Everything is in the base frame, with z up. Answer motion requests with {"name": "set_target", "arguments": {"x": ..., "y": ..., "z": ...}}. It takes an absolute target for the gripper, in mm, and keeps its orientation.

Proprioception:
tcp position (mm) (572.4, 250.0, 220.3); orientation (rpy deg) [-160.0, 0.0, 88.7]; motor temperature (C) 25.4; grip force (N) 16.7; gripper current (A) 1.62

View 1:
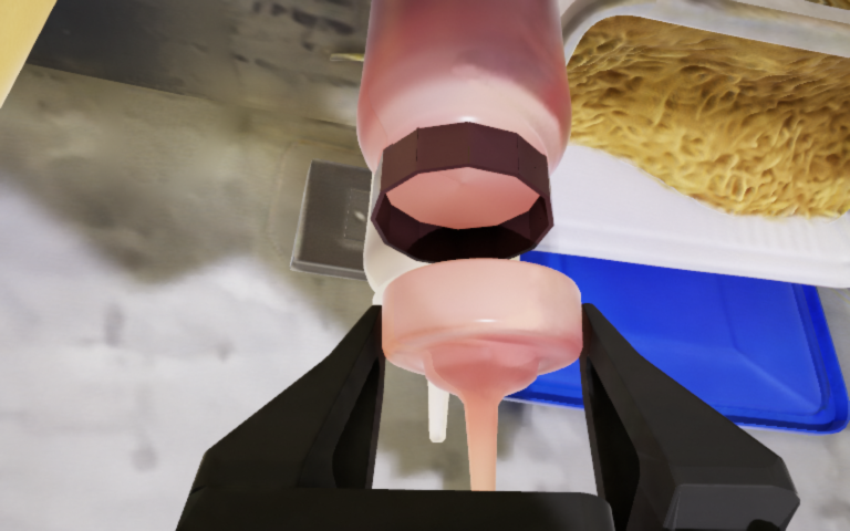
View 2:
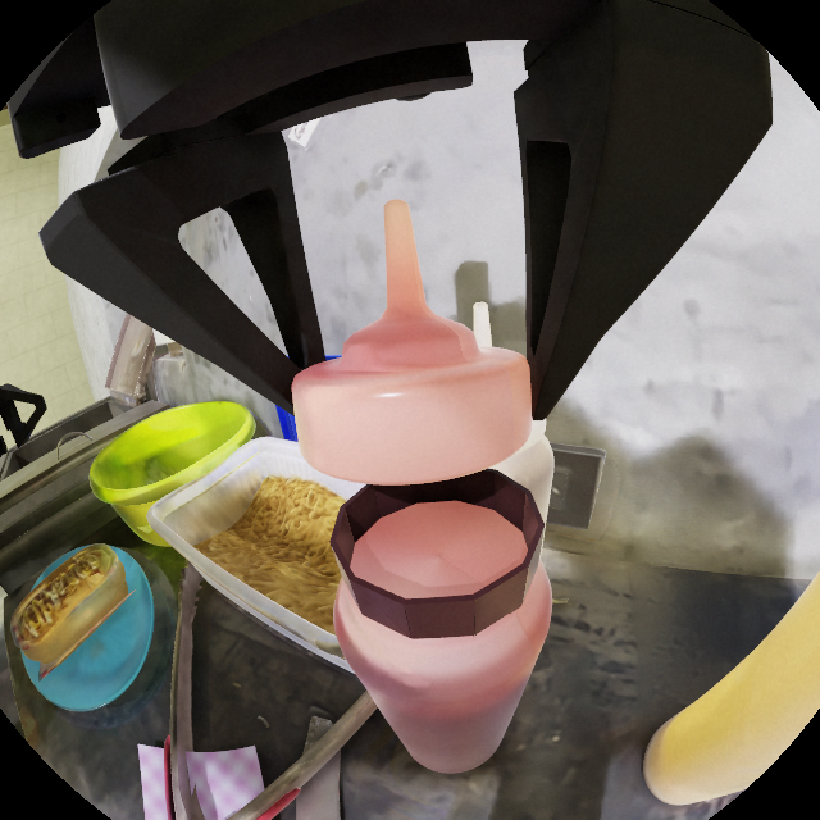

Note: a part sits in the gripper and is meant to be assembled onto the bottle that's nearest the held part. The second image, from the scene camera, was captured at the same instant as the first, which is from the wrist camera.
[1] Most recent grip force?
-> 16.7 N
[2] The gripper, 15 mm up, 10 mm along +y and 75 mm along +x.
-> {"name": "set_target", "arguments": {"x": 647.4, "y": 260.0, "z": 235.3}}
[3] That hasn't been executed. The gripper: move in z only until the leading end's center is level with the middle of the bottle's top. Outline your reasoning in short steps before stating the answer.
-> Now at (572.4, 250.0, 220.3)
Move by (0.0, 0.0, -17.4)
x: 572.4 + 0.0 = 572.4
y: 250.0 + 0.0 = 250.0
z: 220.3 - 17.4 = 202.9
Answer: {"name": "set_target", "arguments": {"x": 572.4, "y": 250.0, "z": 202.9}}
